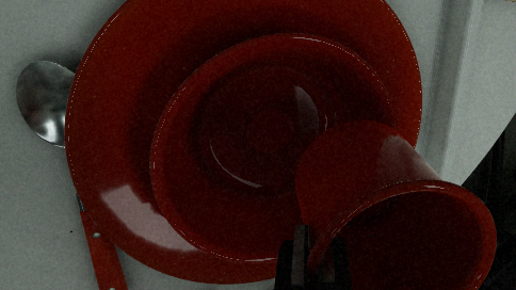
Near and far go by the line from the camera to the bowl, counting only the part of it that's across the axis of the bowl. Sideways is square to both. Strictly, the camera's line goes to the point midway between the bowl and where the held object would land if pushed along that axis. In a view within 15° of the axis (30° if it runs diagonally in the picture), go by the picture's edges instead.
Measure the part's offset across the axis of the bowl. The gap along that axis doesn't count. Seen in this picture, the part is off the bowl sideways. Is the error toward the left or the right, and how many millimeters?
Toward the right, 27 mm
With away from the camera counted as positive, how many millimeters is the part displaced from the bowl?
27 mm
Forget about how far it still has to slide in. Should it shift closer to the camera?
Yes
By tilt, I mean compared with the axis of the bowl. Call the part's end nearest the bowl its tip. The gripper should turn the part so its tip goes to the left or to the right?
So the tip goes to the left.
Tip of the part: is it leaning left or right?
Right.
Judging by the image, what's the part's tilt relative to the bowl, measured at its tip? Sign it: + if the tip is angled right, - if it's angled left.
9°
